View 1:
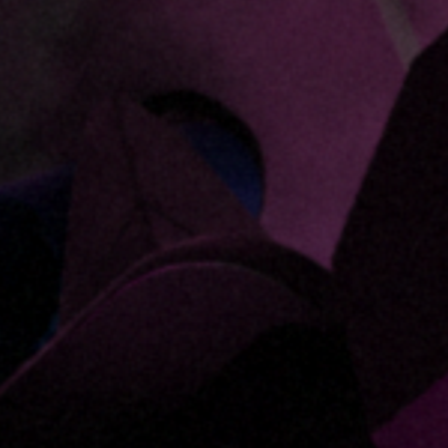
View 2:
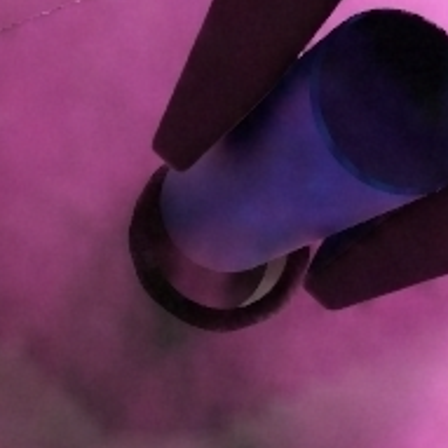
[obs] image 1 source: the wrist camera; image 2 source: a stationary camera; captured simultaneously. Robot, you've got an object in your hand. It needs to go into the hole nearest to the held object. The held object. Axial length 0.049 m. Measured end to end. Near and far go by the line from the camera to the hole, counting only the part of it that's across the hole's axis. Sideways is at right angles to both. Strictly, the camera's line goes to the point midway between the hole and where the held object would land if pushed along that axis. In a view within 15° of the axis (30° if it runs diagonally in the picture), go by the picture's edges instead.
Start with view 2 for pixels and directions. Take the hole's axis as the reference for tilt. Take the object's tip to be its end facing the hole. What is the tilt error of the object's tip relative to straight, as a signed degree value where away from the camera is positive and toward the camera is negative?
+2°
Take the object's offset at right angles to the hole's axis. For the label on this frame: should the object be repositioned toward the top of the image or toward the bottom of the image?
Bottom
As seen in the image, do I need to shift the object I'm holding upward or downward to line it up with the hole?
downward
